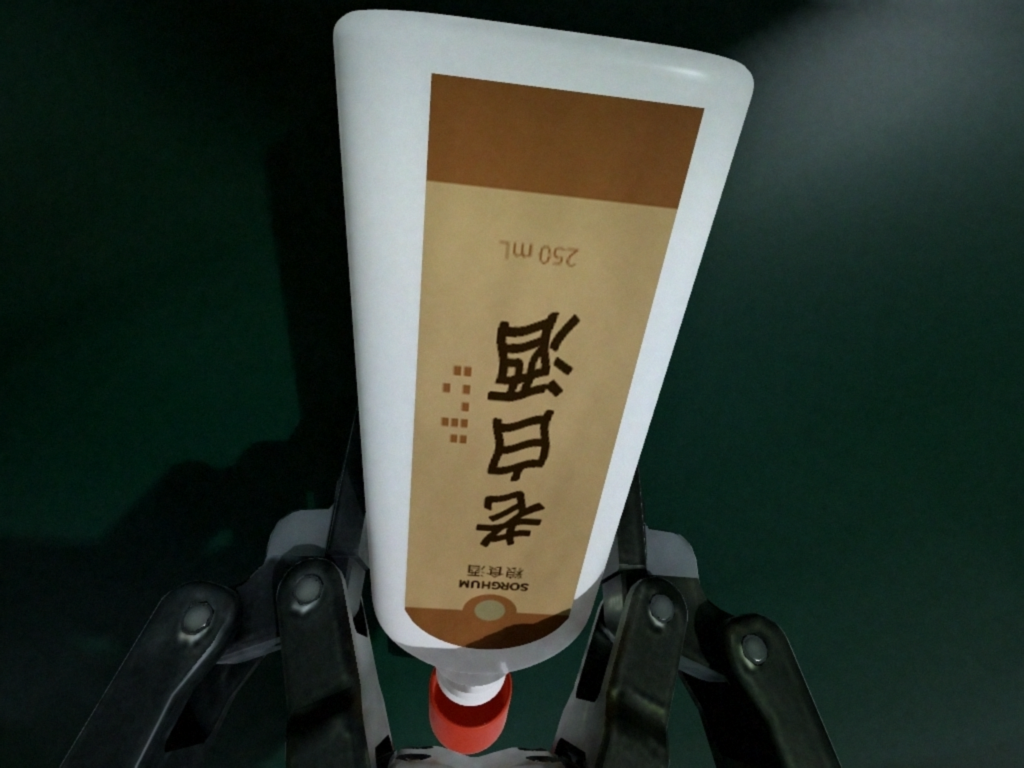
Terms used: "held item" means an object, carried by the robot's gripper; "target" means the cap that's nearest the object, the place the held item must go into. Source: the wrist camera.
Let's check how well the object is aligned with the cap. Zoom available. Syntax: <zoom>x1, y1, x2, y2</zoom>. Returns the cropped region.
<zoom>370, 468, 670, 768</zoom>
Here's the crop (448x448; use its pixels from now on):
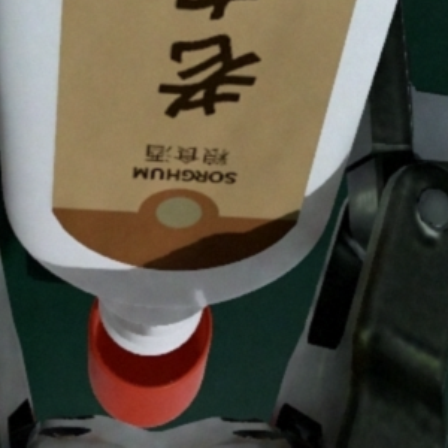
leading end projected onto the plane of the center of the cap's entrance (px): (150,310)
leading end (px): (150,302)

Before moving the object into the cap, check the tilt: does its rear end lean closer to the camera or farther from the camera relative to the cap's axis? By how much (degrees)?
closer, 2°

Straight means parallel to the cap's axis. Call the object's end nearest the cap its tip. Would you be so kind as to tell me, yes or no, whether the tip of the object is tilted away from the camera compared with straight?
Yes
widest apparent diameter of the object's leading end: 105 px
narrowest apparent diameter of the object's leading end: 100 px
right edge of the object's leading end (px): (200,307)

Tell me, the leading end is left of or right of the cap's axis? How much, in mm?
left, 0.5 mm
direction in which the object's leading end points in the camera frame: [-0.11, 0.86, 0.50]
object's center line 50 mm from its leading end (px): (166,165)
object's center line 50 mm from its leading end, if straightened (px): (166,159)

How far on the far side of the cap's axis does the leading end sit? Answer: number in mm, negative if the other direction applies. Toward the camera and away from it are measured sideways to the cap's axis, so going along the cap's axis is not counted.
+2.4
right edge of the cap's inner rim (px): (207,326)
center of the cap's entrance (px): (151,321)
